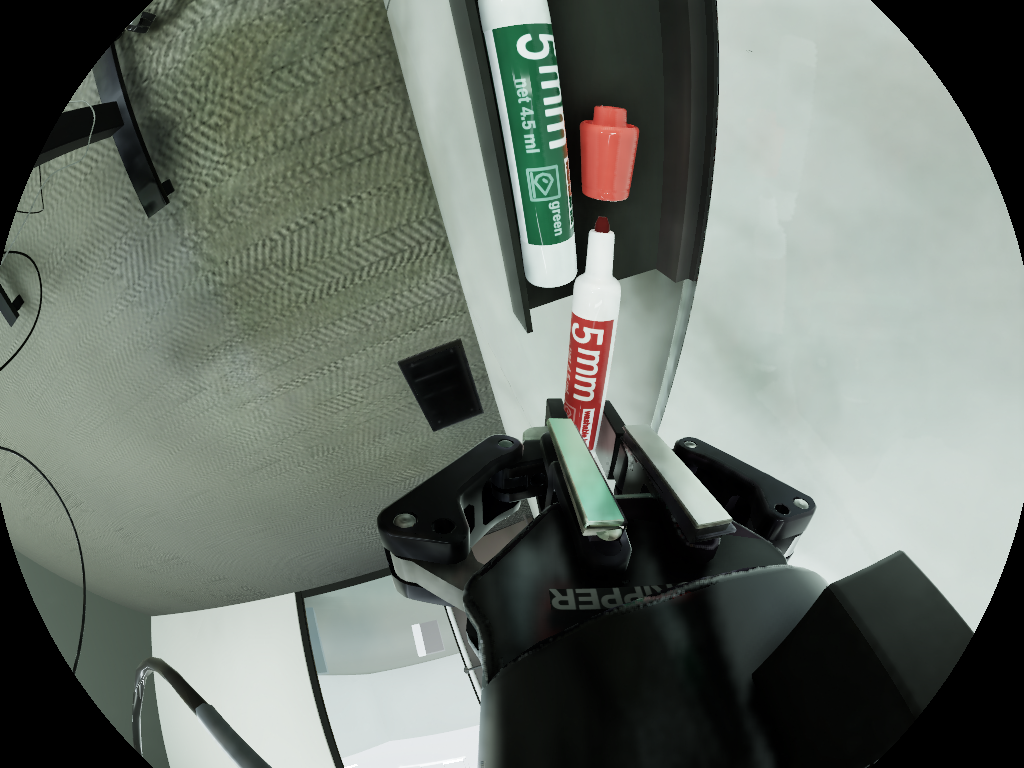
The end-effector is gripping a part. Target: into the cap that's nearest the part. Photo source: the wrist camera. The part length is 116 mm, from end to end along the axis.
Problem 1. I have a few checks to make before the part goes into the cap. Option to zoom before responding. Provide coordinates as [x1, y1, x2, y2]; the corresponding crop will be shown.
[560, 140, 720, 300]
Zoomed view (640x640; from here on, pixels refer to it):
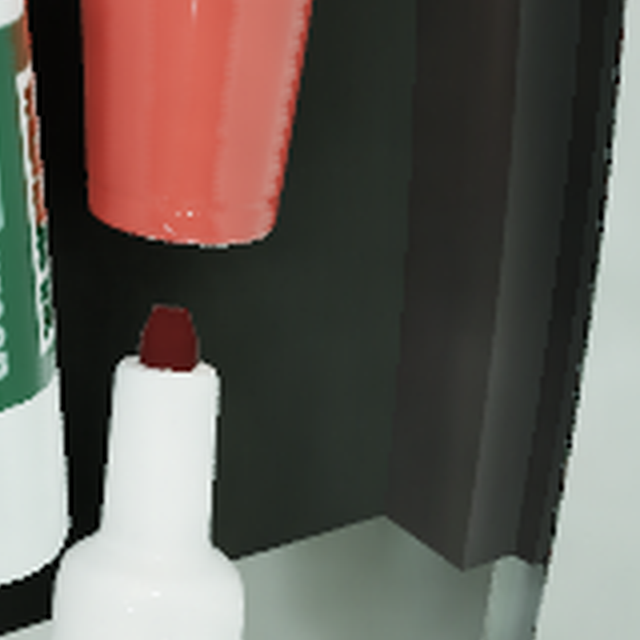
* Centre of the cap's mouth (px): [180, 216]
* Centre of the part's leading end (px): [171, 307]
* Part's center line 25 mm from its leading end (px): [150, 582]
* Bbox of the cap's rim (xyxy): [99, 192, 262, 242]
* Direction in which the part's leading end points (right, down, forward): [-0.02, -0.81, -0.58]
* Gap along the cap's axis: 7.4 mm
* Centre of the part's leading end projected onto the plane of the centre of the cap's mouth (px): [178, 226]
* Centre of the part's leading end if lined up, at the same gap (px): [174, 295]
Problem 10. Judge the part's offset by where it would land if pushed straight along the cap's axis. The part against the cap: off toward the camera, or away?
toward the camera
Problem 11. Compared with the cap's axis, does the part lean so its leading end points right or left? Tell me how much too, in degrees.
Left, 1.4°
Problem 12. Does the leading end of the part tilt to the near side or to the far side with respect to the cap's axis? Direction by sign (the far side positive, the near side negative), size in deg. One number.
12.5
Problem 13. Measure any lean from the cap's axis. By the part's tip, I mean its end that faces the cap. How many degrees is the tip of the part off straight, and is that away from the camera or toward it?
12.5°, away from the camera
